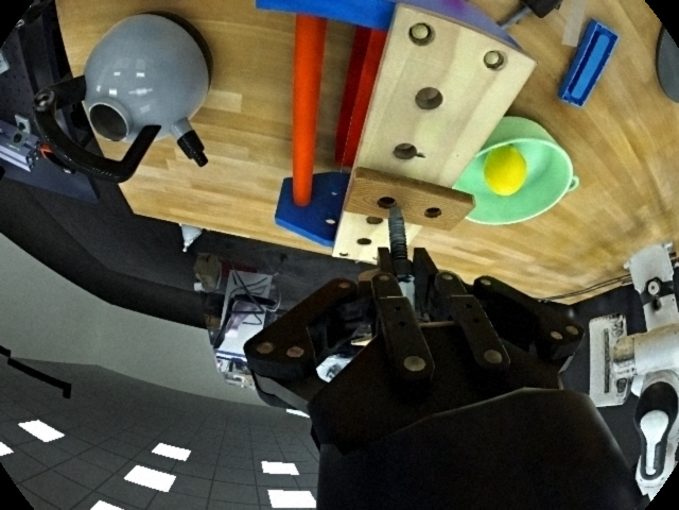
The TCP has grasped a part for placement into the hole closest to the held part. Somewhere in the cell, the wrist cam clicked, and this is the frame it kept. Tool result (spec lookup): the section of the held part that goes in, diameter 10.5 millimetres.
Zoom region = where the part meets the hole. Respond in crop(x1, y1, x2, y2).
crop(340, 190, 450, 300)
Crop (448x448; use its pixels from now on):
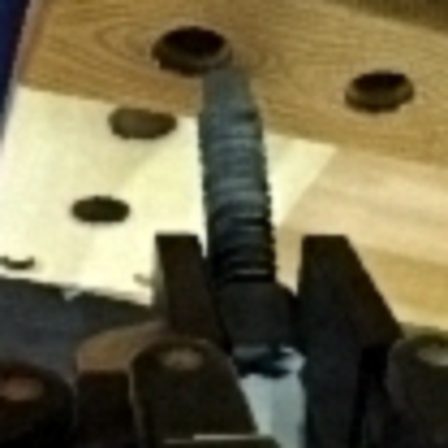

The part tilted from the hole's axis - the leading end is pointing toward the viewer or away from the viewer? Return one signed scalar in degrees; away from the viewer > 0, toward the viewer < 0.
1

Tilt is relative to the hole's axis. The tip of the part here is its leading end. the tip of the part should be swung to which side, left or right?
right

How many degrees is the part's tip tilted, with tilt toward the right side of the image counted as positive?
-3°

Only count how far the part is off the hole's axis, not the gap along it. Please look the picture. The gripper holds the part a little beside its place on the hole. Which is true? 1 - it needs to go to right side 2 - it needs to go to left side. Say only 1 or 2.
2

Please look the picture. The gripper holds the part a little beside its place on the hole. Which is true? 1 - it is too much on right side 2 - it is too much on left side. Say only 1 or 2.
1

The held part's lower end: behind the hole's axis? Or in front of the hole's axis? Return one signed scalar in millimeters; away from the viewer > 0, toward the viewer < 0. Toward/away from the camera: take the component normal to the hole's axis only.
5.4

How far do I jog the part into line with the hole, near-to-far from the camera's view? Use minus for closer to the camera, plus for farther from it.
-5.4 mm

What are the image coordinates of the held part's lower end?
(225, 79)

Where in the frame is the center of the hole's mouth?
(191, 52)

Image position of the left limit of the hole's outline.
(152, 53)

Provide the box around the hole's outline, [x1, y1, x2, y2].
[152, 29, 230, 75]

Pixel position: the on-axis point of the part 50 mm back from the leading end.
(248, 353)

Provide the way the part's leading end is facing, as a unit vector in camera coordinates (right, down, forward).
[0.02, -0.90, 0.44]

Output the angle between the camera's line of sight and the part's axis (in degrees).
55°

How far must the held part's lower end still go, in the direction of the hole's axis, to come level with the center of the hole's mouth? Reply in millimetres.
1.9 mm

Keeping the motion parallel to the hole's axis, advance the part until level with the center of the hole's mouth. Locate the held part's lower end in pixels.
(225, 70)
